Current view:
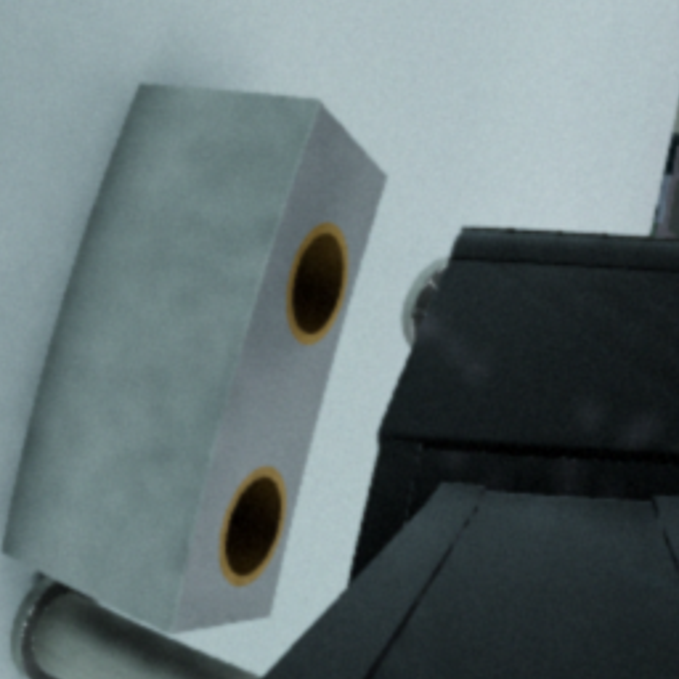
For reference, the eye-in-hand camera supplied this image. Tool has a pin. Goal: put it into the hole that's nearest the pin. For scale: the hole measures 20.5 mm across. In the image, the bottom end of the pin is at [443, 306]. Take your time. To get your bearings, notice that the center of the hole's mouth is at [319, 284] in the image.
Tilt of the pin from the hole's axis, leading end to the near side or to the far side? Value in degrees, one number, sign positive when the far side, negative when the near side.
25.8

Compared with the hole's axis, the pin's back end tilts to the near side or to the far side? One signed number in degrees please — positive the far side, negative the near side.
-25.8

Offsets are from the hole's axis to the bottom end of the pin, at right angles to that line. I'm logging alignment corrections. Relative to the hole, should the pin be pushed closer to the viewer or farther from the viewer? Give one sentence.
It should be pushed farther from the viewer.

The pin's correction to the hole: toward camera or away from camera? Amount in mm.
Away from camera, 8.7 mm.

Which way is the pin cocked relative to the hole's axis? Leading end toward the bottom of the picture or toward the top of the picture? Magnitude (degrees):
11.1° up

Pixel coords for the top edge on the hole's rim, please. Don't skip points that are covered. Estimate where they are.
[329, 233]

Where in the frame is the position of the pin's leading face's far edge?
[477, 318]

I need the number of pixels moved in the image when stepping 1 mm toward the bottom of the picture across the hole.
5.0

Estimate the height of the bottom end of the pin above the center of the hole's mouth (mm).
30.2

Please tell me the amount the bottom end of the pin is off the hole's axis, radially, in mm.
8.7
